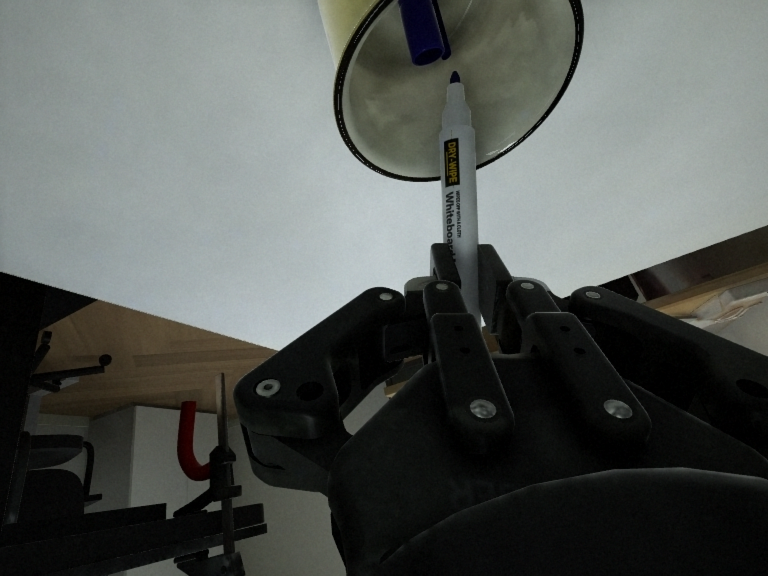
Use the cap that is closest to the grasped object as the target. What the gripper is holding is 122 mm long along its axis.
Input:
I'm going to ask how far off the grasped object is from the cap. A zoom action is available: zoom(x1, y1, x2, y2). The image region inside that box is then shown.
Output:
zoom(380, 0, 530, 150)
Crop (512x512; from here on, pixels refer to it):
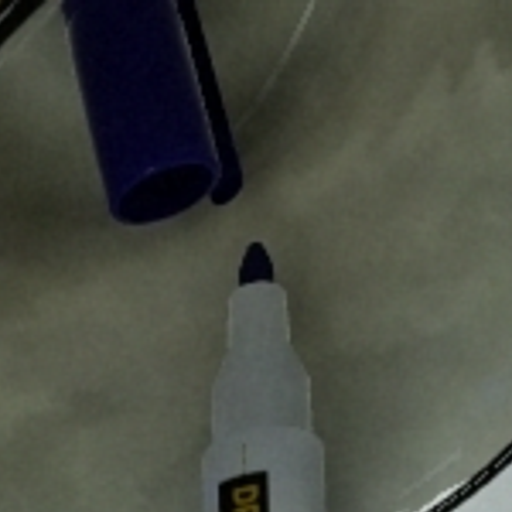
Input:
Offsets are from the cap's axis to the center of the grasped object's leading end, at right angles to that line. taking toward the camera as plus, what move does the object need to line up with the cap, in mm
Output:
-6.9 mm
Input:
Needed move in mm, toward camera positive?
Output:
-6.9 mm
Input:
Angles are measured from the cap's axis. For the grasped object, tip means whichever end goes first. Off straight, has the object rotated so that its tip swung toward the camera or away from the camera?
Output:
Away from the camera
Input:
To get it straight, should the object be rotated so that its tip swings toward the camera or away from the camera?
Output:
Toward the camera
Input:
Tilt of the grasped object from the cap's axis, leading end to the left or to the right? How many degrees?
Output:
11° right
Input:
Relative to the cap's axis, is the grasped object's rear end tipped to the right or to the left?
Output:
Left
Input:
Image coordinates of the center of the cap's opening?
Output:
(165, 193)
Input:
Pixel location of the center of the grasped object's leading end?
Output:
(255, 243)
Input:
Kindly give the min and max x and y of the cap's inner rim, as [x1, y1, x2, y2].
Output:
[118, 164, 213, 220]
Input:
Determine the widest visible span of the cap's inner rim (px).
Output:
102
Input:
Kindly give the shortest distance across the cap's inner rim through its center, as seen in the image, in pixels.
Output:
44
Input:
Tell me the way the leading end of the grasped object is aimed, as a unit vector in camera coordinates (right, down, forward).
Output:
[-0.02, -1.00, 0.09]
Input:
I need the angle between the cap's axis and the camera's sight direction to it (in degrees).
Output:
66
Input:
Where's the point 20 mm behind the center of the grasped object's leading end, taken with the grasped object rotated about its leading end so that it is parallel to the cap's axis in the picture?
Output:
(294, 395)
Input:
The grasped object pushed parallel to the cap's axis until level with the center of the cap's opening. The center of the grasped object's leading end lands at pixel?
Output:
(229, 140)
